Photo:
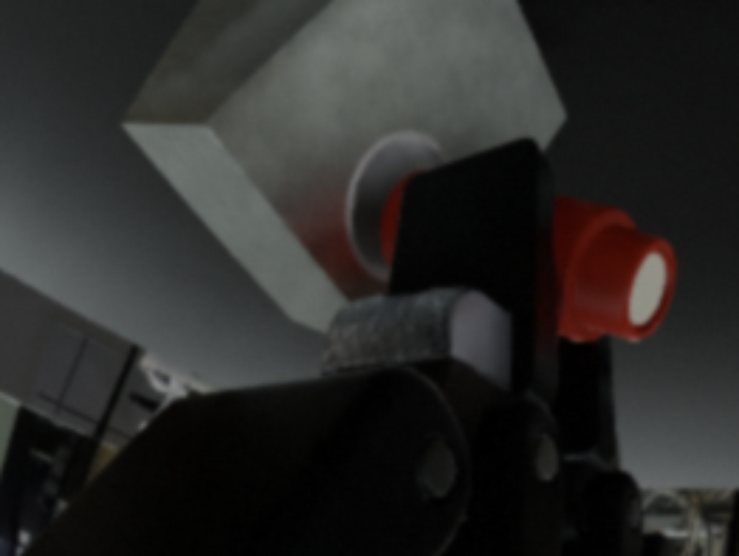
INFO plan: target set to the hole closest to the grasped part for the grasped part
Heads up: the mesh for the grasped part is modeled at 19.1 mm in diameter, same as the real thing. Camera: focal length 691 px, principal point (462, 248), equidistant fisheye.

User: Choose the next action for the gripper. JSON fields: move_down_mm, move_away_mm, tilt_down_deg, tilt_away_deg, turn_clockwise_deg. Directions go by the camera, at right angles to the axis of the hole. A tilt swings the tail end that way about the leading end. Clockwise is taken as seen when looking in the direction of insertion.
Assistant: {"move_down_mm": -2.1, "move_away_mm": -2.8, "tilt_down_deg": -4, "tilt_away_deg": 2, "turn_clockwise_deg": 0}
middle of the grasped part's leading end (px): (422, 223)
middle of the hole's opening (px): (405, 207)
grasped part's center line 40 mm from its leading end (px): (626, 283)
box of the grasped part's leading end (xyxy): [377, 167, 462, 278]
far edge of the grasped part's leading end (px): (460, 230)
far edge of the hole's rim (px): (450, 216)
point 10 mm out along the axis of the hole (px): (449, 215)
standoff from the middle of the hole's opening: 1.8 mm
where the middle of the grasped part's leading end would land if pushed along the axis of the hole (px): (414, 221)
